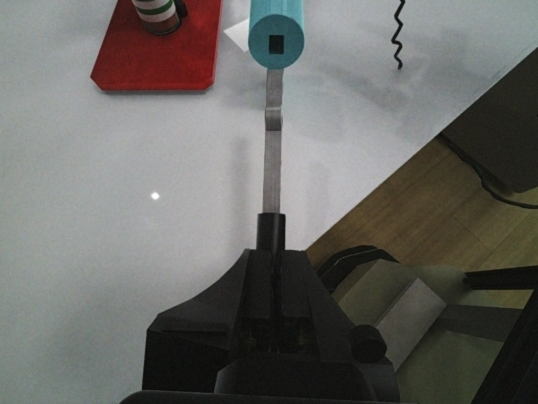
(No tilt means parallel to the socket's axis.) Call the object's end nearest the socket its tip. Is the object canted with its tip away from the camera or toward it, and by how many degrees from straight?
Tip toward the camera, 9°
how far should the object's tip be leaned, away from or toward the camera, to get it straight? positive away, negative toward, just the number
+9°
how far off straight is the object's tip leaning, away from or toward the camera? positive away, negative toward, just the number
-9°
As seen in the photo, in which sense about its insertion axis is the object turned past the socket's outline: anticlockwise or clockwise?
anticlockwise
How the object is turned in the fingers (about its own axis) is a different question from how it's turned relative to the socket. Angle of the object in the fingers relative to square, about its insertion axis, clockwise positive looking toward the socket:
-7°
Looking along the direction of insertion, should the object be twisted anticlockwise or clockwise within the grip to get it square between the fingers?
clockwise
